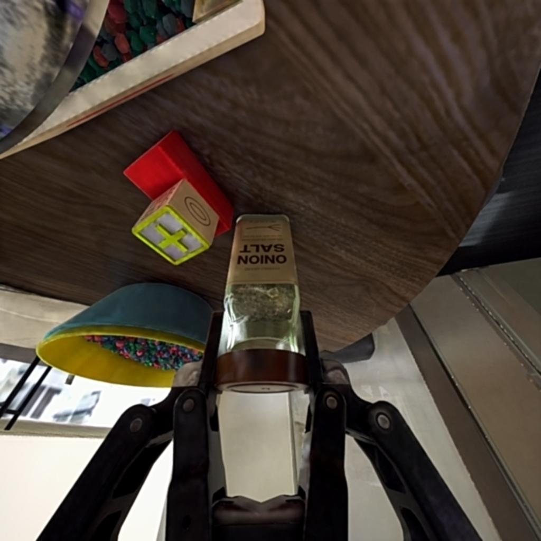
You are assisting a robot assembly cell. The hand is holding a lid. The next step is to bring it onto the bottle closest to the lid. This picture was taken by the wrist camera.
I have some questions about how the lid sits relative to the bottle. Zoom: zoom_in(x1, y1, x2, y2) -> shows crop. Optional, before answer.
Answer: zoom_in(180, 290, 330, 440)
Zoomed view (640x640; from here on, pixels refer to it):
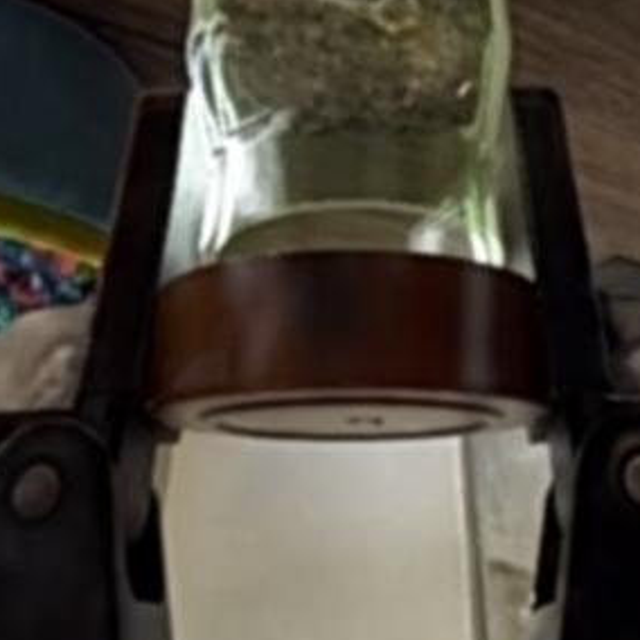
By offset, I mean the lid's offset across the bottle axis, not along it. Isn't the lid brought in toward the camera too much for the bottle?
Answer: Yes
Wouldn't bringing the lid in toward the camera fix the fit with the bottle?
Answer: No
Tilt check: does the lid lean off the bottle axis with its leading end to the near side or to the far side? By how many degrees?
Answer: 5.2° to the near side
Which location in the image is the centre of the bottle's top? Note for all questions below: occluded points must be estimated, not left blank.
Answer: x=352, y=264
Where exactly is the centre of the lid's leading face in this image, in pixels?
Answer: x=353, y=302
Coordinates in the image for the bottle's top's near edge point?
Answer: x=353, y=199
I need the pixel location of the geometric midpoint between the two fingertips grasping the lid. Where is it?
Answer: x=352, y=108
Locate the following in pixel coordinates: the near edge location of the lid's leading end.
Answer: x=353, y=247
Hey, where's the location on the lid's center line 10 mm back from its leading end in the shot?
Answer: x=352, y=398
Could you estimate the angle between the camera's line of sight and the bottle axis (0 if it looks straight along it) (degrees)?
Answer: 70.1
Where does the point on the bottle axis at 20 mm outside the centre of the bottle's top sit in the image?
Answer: x=351, y=446
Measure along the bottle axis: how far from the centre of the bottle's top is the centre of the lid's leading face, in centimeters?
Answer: 0.6 cm
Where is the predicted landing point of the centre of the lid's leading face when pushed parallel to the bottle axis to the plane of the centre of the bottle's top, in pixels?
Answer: x=353, y=251
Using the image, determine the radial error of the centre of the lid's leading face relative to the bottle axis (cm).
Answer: 0.4
